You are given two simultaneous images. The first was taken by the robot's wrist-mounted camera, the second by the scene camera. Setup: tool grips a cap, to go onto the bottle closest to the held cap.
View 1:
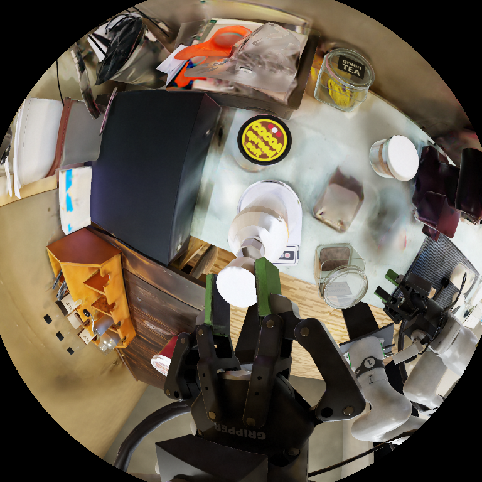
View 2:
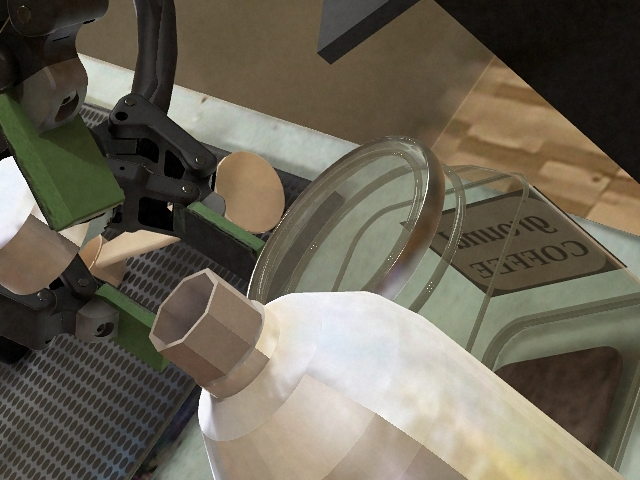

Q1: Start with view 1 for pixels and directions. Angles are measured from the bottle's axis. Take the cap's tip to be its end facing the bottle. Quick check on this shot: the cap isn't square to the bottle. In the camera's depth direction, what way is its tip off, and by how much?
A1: Away from the camera, 2°
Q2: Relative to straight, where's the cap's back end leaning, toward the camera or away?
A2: It's leaning toward the camera.
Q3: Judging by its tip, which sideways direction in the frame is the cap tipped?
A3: Right
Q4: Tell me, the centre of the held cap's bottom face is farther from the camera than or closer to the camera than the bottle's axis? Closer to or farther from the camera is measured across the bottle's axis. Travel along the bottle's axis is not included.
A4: closer
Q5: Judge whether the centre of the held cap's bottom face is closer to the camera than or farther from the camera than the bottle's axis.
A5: closer
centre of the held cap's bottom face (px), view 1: [246, 276]
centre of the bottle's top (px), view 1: [249, 257]
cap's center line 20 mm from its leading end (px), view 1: [236, 289]
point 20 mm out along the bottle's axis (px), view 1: [245, 267]
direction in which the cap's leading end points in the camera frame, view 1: [0.36, -0.27, 0.89]
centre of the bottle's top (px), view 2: [182, 309]
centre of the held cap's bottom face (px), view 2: [47, 241]
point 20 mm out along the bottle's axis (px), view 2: [129, 269]
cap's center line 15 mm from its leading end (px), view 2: [6, 213]
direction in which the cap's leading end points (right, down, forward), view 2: [0.64, 0.49, 0.59]
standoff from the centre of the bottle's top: 4.3 cm
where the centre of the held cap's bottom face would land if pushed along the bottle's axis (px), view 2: [163, 326]
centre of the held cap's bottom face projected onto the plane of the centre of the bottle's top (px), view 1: [254, 253]
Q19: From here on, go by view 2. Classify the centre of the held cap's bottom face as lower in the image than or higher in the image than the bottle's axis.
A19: lower
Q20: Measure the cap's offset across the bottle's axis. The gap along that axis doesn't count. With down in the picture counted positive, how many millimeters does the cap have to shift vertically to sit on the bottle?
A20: -7 mm
